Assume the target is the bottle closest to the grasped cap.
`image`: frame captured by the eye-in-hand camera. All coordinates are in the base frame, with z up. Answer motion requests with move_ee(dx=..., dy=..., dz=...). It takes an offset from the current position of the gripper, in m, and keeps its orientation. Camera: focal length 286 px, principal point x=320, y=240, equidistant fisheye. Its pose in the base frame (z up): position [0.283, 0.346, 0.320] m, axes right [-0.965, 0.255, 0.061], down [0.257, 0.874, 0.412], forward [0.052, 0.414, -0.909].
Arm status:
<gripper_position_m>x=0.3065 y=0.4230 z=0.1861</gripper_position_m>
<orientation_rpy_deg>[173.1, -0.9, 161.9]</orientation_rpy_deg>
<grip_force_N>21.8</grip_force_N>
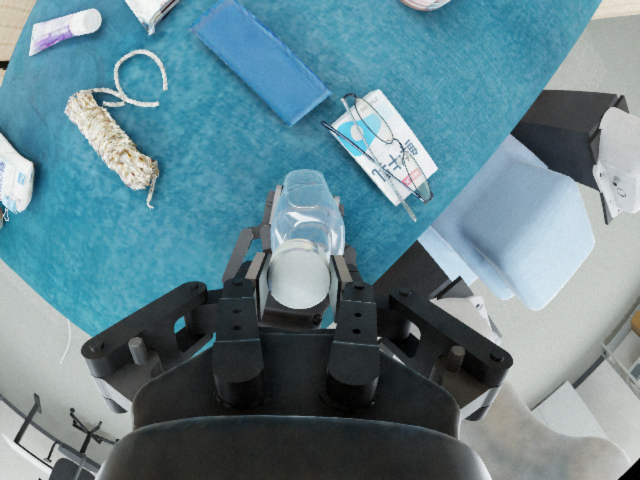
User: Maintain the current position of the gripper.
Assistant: move_ee(dx=0.0000, dy=0.0000, dz=0.0000)
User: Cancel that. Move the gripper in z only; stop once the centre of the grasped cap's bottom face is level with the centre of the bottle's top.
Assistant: move_ee(dx=0.0000, dy=0.0000, dz=-0.0023)
